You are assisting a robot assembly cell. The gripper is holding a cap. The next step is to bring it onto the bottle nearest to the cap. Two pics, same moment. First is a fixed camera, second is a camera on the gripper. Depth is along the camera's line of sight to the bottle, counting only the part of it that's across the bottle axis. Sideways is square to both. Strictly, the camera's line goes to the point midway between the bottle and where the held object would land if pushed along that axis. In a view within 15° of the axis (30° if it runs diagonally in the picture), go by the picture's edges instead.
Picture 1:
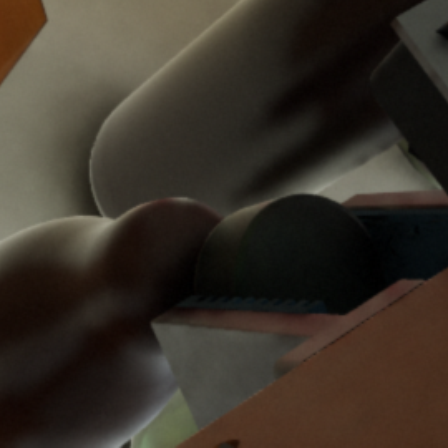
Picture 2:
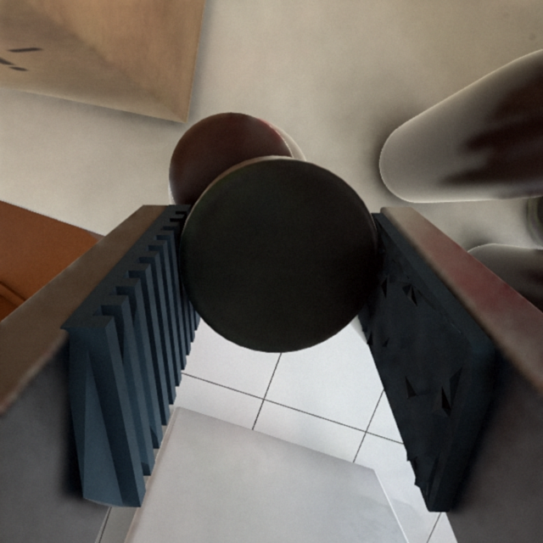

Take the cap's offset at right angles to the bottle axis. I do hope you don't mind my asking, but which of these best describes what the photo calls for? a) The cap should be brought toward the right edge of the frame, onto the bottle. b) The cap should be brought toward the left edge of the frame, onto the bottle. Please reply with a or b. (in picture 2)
b
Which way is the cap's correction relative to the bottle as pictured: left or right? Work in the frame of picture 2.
Left
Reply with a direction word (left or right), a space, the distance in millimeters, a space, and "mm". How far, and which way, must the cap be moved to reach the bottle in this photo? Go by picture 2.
left 8.0 mm
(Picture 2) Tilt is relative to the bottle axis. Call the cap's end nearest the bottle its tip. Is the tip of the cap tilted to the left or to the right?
The tip is tilted to the left.
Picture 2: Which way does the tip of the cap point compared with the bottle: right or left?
Left
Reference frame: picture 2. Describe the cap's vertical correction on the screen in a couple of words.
Move it up
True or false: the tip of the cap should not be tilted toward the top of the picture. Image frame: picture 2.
True
